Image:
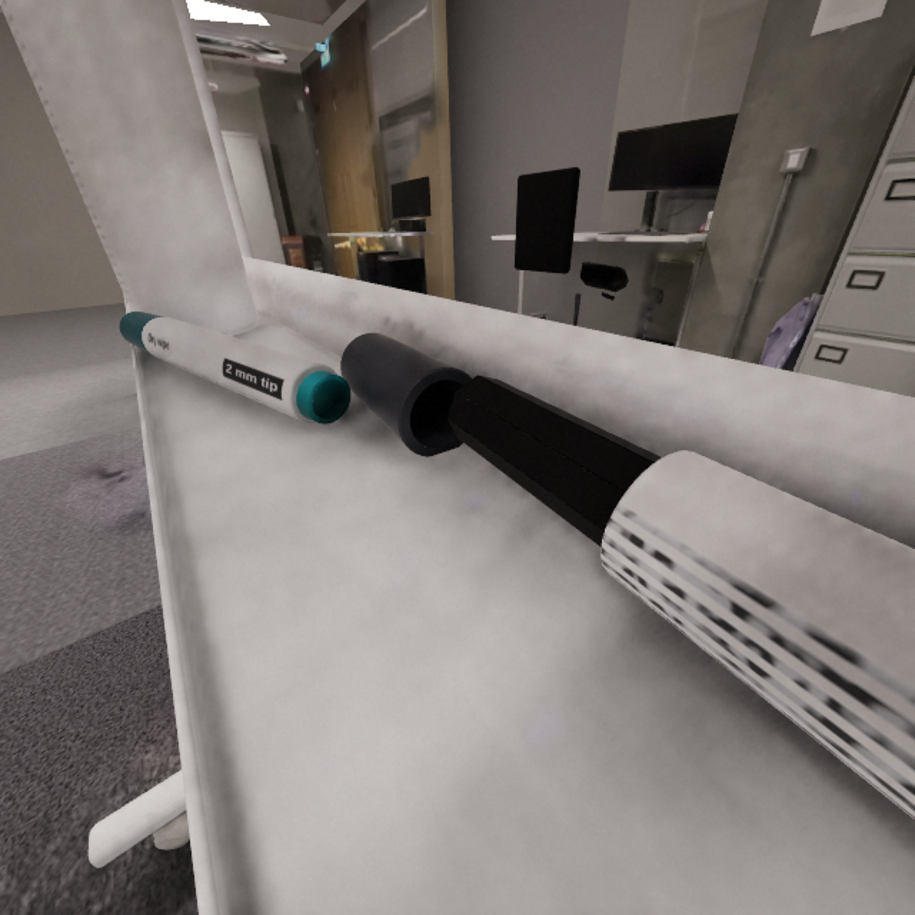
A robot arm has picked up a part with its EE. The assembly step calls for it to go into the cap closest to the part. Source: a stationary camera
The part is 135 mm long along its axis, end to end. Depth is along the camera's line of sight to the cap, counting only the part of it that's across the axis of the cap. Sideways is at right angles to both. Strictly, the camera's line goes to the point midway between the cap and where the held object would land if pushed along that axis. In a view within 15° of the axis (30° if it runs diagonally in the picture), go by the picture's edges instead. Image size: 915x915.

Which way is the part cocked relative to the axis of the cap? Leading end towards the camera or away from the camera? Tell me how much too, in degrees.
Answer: 1° away

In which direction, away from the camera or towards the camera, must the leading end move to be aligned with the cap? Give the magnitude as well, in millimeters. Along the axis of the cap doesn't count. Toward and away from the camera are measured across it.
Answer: 0.5 mm towards

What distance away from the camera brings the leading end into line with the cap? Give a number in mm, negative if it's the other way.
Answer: -0.5
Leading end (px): (478, 409)
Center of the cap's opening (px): (441, 414)
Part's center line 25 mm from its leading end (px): (571, 466)
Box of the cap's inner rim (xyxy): [409, 379, 471, 446]
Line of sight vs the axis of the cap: 37°
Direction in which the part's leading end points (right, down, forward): [-0.51, -0.43, 0.74]

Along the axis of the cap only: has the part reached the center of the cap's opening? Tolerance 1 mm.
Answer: No
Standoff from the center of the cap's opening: 8.4 mm
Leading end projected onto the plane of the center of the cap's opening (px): (455, 395)
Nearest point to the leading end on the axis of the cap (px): (462, 429)
